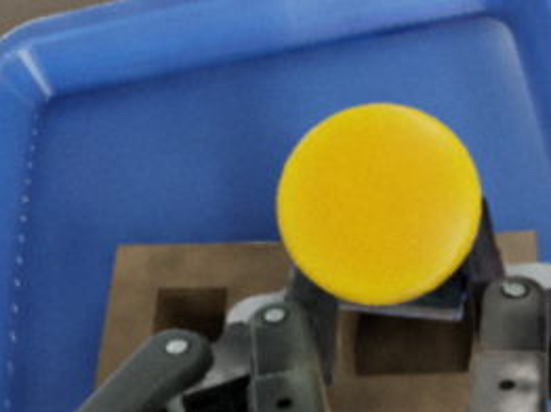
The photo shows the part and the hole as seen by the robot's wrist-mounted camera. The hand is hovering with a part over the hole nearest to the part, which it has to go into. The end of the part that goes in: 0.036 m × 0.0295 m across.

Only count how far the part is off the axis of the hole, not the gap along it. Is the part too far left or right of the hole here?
right
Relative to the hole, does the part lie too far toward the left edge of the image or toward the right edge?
It lies too far toward the right edge.
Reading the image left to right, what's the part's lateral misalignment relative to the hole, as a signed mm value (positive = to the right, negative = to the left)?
+4.5 mm
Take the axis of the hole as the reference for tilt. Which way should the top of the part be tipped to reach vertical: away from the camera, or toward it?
away
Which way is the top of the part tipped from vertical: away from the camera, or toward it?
toward
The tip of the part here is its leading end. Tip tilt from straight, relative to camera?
15° away from the camera.
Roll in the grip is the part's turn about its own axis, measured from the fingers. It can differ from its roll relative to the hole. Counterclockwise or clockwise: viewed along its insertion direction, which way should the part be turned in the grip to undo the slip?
It should be turned counterclockwise in the grip.
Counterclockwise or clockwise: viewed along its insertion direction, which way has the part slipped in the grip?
It has slipped clockwise in the grip.
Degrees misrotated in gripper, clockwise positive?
+13°
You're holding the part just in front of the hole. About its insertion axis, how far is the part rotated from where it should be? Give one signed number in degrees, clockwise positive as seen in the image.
+7°
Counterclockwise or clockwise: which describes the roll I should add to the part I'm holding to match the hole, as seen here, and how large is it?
Counterclockwise, 7°.
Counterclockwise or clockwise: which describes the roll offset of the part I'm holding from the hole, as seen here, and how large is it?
Clockwise, 7°.
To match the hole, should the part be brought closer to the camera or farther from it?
Closer
